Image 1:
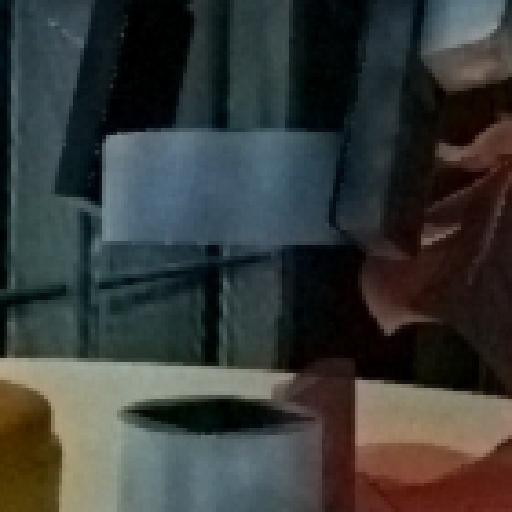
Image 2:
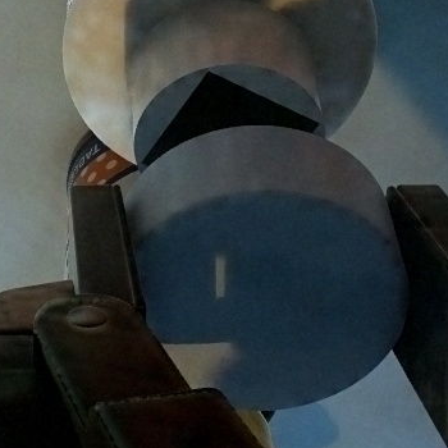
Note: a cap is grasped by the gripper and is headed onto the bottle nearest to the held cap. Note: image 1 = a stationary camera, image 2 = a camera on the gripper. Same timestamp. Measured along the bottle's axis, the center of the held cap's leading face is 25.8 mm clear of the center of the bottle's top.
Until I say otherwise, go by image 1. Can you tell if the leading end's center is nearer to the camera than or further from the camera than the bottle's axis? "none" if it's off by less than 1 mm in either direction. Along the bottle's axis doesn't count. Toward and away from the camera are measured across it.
further

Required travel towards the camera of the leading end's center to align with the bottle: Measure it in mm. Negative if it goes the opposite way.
1.3

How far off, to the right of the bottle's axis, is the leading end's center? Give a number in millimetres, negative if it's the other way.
1.9

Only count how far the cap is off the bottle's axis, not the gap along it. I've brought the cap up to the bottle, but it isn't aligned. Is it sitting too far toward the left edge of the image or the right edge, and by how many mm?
The right edge, 1.9 mm

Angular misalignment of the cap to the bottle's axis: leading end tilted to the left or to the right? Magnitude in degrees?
0°

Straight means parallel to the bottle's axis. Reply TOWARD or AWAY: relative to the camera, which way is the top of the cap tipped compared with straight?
AWAY

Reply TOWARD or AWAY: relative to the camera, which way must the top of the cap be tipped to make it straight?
TOWARD

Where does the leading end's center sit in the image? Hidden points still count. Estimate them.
(234, 244)

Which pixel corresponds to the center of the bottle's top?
(219, 415)

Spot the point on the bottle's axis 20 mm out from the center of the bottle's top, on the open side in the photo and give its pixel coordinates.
(221, 283)

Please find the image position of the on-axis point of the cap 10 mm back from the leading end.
(235, 177)

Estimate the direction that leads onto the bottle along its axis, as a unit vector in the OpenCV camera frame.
[-0.01, 0.99, 0.11]

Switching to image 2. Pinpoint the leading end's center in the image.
(251, 239)

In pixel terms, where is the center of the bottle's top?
(228, 144)

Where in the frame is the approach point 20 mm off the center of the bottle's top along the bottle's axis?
(238, 223)

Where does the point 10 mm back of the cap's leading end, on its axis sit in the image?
(255, 283)

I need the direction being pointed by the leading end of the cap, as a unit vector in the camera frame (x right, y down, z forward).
[0.10, -0.58, 0.81]

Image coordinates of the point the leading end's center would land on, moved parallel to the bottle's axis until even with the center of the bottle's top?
(236, 134)

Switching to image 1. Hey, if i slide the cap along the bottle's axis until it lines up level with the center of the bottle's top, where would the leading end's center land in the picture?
(231, 413)

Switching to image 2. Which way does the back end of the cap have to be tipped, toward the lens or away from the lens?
Away from the lens
